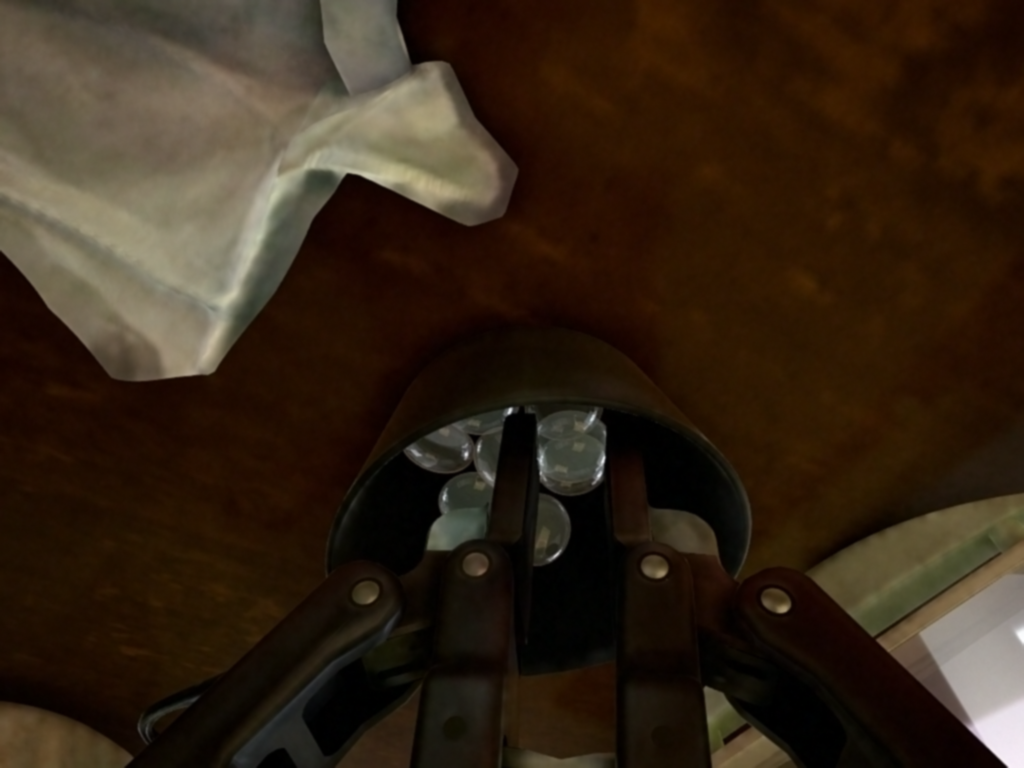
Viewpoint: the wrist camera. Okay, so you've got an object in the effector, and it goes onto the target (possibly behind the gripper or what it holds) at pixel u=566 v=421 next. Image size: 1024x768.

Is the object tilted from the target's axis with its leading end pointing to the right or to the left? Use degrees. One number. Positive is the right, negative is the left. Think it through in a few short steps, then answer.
Leading end at (571, 437)
10 mm back along its center line: (570, 466)
If it were straight, that would be at (576, 467)
The difference has a component of 6.0 px to the left
At about 4.57 px/mm, that's 6.0 / 4.57 = 1.3 mm
Its rear end leans asin(1.3 / 10) = 7° that way, so its leading end points to the right
Answer: +7
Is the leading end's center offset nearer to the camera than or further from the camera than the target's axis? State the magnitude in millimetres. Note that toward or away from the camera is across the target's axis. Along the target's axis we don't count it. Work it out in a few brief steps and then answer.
Leading end at (571, 437), target at (566, 421)
Gap along the axis ≈ 5.3 mm
Pushed straight on, it lands at (568, 422)
Its miss has a component of 1.7 px further from the camera
Scale that way ≈ 3.25 px/mm
Offset = 1.7 / 3.25 = 0.5 mm
Answer: 0.5 mm further
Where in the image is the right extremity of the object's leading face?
(610, 433)
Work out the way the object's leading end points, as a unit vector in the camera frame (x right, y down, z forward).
[0.09, -0.58, 0.81]
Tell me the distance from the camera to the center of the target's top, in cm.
16.8 cm
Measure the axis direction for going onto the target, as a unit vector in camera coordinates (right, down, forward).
[-0.05, -0.59, 0.81]
